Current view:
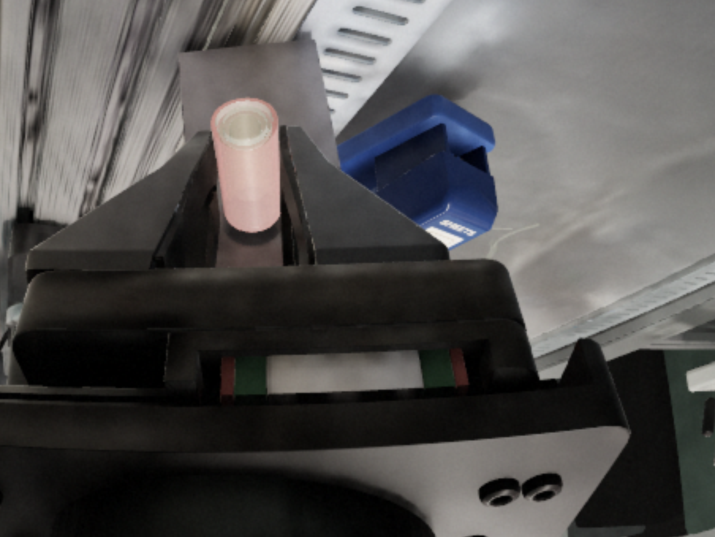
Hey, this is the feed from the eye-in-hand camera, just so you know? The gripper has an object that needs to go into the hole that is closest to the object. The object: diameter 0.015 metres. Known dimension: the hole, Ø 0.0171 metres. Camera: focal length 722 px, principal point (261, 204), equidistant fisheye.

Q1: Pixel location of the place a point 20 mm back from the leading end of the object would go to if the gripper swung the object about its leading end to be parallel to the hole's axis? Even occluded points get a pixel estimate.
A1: (250, 171)
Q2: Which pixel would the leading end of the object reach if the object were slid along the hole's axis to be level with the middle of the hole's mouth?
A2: (253, 215)
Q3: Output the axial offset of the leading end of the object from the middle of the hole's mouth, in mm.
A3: 4.9
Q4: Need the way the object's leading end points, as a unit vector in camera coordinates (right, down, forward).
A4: [0.04, 0.53, 0.85]
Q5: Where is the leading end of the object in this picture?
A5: (252, 207)
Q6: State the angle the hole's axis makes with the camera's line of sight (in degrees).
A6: 24
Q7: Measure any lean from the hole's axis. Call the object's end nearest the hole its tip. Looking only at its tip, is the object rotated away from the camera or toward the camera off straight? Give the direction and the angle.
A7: Toward the camera, 7°
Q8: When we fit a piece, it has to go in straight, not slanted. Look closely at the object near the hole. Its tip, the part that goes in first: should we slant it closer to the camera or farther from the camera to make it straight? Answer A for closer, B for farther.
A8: B
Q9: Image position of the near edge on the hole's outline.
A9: (254, 246)
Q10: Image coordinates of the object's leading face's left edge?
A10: (223, 209)
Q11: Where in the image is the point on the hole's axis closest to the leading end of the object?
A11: (251, 208)
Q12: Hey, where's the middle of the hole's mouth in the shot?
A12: (252, 215)
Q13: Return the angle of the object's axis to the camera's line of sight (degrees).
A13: 32
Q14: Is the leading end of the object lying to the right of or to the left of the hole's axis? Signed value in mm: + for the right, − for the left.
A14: 0.2
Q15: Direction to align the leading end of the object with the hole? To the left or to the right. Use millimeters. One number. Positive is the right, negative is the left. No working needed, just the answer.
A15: -0.2
